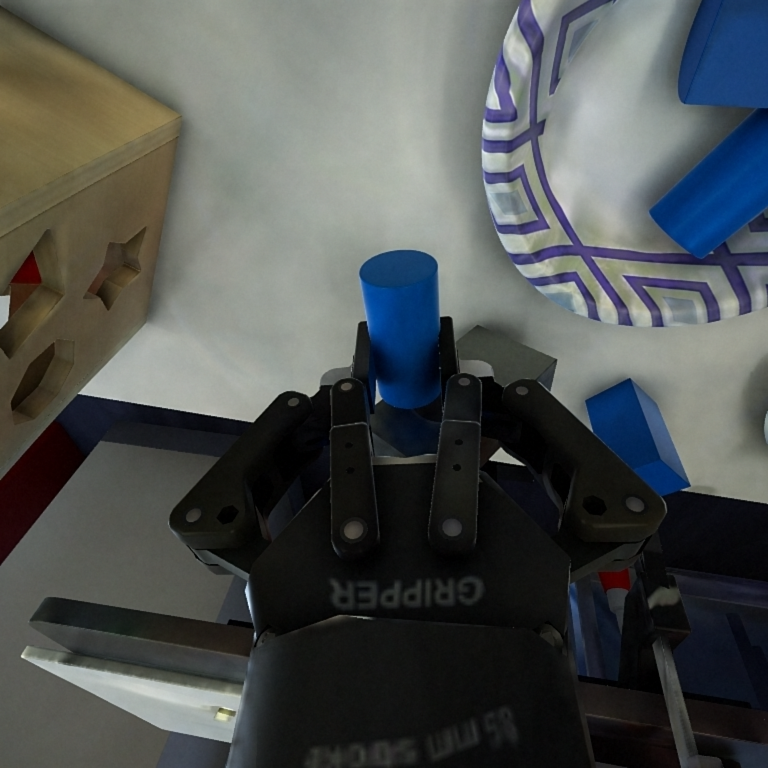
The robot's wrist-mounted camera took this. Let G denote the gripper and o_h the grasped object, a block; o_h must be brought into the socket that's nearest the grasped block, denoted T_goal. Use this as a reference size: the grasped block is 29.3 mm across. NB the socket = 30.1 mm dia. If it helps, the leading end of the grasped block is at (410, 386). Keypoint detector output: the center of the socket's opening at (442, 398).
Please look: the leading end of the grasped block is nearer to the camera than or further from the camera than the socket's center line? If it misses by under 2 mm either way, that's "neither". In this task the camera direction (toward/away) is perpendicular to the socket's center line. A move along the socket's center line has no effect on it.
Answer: neither
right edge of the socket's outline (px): (475, 397)
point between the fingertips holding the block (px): (406, 336)
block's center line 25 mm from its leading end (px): (405, 343)
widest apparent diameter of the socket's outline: 64 px
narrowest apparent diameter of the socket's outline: 45 px
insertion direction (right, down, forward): [0.10, 0.72, 0.68]
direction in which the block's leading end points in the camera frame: [0.11, 0.74, 0.67]
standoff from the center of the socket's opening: 9.6 mm
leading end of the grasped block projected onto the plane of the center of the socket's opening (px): (411, 401)
